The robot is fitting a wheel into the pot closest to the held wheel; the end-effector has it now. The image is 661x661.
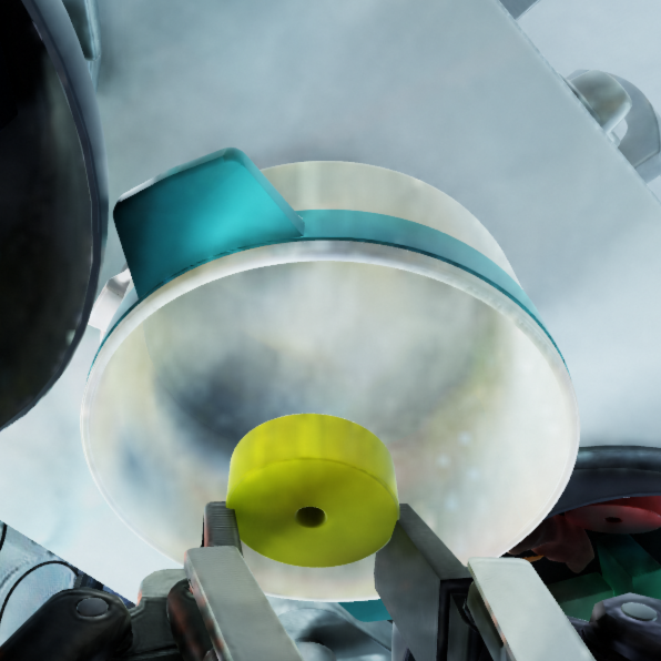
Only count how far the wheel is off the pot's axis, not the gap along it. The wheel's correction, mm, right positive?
0.9 mm
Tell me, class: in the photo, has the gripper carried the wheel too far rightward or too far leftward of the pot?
It has carried it too far leftward.
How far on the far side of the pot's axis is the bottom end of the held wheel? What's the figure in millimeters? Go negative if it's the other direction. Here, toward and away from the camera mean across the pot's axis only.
-13.2
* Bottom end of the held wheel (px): (310, 470)
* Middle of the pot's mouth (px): (314, 462)
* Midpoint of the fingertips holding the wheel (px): (302, 533)
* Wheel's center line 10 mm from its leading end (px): (310, 505)
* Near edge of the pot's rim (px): (311, 261)
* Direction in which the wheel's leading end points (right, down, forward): [0.15, -0.62, 0.77]
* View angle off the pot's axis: 46 deg
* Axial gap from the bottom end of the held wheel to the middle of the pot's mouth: 15.5 mm
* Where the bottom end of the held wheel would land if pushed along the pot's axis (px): (310, 424)
